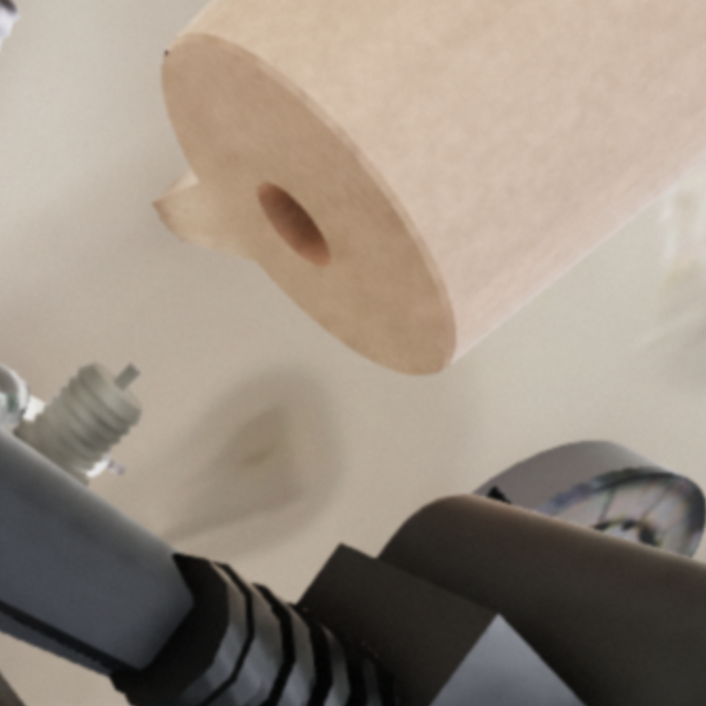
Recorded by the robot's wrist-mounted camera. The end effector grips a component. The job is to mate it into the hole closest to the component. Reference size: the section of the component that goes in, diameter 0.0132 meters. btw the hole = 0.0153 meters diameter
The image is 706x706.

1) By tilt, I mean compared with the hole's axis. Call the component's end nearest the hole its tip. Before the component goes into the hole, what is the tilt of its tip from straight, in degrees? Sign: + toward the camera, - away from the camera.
+9°
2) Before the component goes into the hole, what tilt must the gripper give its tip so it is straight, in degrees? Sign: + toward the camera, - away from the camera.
-9°
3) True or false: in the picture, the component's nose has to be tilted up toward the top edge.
False
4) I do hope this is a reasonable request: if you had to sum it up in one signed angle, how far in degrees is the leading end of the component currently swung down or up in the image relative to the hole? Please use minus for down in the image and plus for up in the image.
+4°
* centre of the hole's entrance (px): (293, 225)
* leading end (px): (137, 366)
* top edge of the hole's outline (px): (258, 184)
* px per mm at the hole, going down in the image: 7.0
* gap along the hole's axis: 29.1 mm
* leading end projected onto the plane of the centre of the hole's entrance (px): (289, 227)
